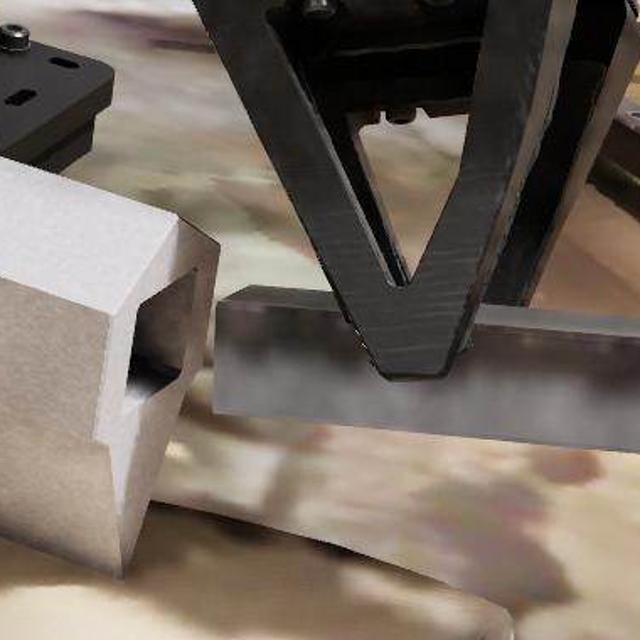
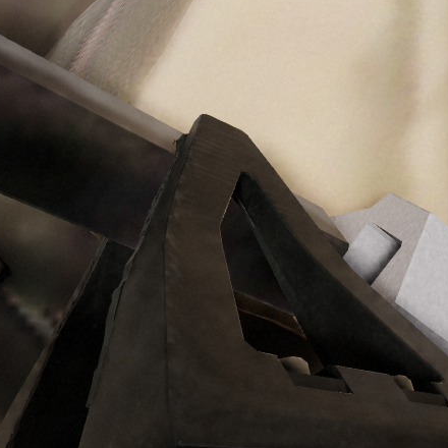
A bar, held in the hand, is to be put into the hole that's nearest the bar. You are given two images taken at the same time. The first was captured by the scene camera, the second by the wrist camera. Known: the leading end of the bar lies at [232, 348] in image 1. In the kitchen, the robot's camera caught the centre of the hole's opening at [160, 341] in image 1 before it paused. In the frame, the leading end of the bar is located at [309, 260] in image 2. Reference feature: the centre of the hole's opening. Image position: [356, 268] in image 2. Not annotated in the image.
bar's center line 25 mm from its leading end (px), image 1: [371, 360]
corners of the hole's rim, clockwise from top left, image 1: [137, 305], [198, 265], [181, 375], [120, 418]
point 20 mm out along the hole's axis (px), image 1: [262, 376]
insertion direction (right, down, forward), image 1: [-0.89, -0.30, 0.35]
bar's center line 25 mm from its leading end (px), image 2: [221, 218]
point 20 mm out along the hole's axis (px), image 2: [294, 222]
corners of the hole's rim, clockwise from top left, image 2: [369, 220], [404, 242], [341, 322], [314, 291]
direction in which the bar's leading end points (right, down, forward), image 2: [0.77, 0.38, 0.52]
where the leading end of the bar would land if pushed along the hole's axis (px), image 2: [344, 286]
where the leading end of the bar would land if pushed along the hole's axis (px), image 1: [174, 328]
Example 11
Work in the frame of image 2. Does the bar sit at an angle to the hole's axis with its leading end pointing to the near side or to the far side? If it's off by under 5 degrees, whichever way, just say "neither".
far side
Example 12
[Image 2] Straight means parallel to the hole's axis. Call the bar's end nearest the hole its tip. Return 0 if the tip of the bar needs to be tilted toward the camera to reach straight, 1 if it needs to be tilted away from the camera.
0
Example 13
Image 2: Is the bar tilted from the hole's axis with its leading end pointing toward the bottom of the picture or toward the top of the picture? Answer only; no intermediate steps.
up
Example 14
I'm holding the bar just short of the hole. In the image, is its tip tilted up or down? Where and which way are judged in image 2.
Up
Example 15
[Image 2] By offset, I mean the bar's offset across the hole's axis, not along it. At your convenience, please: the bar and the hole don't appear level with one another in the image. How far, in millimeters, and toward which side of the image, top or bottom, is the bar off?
Toward the bottom, 5 mm
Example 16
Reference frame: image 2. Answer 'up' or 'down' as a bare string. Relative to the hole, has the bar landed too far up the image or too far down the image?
down
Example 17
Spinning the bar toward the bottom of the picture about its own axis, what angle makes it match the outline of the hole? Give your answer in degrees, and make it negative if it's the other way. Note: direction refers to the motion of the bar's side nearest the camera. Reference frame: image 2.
-10.3
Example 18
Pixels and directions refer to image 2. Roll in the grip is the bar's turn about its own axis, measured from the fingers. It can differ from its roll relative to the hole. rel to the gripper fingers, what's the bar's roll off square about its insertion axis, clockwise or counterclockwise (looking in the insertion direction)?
counterclockwise
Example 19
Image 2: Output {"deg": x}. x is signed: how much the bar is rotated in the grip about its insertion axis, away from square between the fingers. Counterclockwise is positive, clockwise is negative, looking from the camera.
{"deg": 22.8}
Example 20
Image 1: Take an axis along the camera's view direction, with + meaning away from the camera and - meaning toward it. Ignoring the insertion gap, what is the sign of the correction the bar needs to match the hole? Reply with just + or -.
-
